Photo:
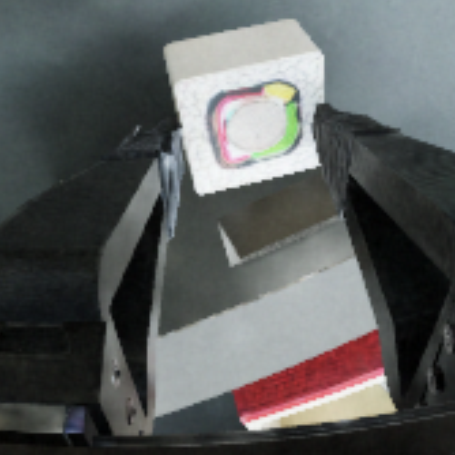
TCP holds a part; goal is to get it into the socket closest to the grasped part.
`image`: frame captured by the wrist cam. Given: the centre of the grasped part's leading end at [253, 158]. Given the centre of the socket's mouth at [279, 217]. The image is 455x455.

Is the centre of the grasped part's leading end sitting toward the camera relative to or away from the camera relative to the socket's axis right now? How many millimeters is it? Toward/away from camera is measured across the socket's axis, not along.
toward, 0.2 mm

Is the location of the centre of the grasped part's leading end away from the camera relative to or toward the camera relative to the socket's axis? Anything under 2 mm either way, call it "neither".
neither

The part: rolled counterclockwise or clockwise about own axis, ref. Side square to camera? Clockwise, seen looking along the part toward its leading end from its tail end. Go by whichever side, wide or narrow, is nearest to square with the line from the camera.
counterclockwise

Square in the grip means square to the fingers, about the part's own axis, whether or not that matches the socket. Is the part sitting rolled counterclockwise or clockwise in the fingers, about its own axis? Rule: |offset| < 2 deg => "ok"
counterclockwise

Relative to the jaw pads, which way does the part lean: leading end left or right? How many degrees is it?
right, 4 deg

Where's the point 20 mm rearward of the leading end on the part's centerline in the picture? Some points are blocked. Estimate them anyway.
[246, 100]

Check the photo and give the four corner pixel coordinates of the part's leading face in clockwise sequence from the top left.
[184, 151], [302, 124], [325, 165], [197, 196]

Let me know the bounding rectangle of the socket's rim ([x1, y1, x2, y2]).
[216, 170, 349, 267]

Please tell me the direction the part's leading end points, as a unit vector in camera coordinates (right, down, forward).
[0.10, 0.81, 0.57]

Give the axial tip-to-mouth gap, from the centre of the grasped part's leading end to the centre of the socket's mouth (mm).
26.1 mm

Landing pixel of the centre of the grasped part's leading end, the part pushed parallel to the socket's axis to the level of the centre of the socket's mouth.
[280, 217]
